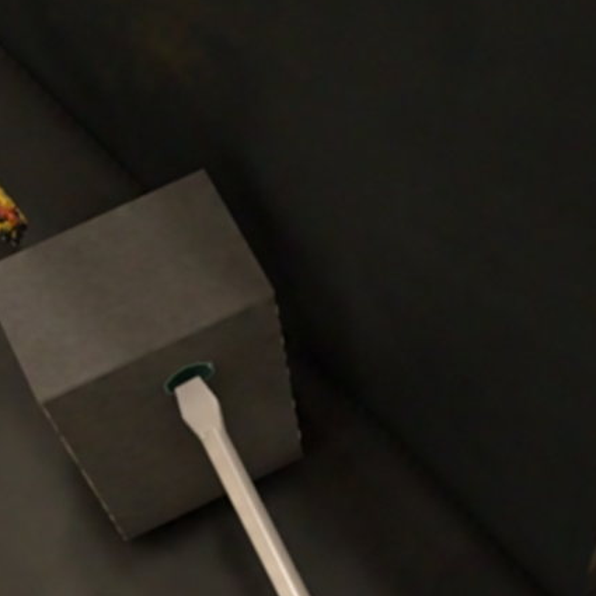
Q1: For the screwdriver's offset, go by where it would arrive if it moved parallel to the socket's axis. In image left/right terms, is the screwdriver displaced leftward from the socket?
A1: Yes
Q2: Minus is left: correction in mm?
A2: 0.9 mm
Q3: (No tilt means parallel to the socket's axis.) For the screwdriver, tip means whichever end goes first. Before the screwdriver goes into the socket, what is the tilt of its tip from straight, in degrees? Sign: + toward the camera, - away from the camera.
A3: -1.5°
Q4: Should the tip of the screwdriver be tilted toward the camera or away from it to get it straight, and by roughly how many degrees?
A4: Toward the camera, 1.5°
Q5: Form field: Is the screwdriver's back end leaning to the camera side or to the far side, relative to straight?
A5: The back end leans 1.5° to the camera side.
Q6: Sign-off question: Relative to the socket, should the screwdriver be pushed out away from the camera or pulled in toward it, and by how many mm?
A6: Out away from the camera, 1.6 mm
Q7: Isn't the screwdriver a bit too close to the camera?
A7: Yes
